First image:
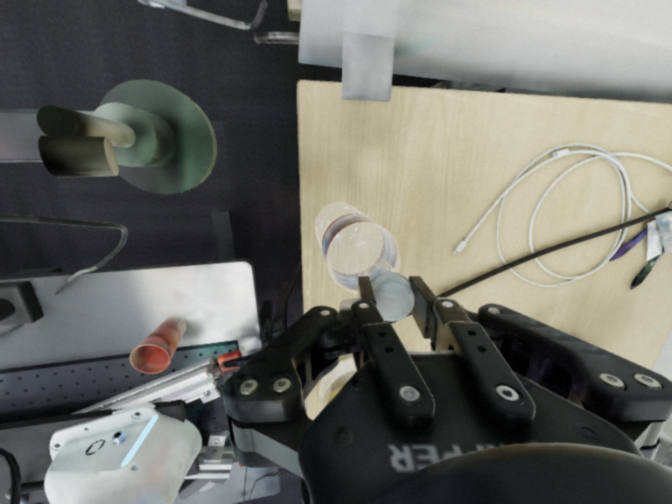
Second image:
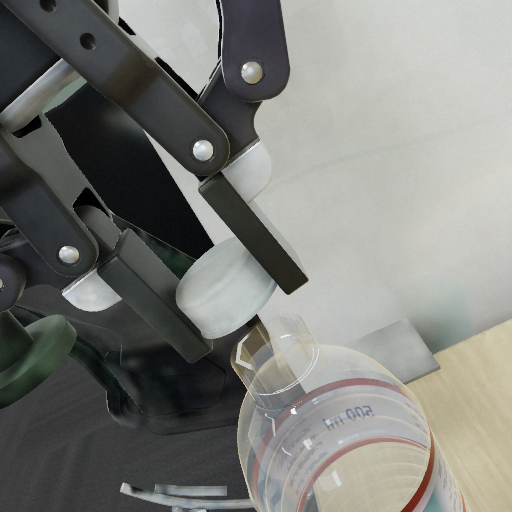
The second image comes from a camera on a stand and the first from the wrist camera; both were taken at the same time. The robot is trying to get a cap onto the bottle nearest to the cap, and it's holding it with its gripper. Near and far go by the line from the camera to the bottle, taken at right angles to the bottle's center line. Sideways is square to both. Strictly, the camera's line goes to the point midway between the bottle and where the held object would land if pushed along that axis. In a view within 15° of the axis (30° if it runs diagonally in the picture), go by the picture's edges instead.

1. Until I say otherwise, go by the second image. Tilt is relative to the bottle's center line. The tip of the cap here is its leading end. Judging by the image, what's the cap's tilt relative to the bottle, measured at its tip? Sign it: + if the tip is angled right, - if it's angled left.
10°

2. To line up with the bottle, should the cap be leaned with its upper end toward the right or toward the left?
Its upper end should be leaned toward the right.

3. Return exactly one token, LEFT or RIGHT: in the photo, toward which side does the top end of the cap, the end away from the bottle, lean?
LEFT
